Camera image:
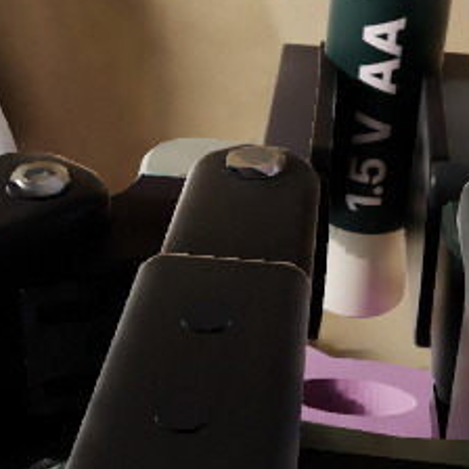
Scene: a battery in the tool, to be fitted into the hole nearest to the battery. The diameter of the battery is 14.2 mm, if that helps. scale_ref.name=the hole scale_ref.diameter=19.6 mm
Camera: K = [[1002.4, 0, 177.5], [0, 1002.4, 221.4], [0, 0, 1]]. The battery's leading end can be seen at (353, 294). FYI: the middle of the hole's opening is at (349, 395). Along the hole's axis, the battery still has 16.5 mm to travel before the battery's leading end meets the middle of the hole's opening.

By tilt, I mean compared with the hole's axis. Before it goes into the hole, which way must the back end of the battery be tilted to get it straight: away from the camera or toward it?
The back end must be tilted 30° away from the camera.
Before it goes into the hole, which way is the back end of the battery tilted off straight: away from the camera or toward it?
The back end is tilted 30° toward the camera.
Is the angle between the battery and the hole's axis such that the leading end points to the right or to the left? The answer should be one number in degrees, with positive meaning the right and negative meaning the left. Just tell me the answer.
-3
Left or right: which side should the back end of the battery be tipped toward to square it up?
Left
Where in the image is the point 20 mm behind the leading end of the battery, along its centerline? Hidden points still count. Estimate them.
(367, 180)
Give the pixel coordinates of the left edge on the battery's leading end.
(306, 289)
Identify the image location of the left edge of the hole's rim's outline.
(285, 389)
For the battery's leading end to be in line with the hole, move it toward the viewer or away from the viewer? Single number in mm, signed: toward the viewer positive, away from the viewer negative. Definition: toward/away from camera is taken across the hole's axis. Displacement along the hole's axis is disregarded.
-5.1
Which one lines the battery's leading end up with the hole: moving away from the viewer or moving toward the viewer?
Away
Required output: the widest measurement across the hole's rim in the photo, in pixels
131
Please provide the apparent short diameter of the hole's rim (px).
36
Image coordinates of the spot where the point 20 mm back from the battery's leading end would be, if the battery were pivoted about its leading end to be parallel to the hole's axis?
(362, 156)
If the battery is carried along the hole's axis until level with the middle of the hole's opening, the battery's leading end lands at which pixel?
(346, 405)
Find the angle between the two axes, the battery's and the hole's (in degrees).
30
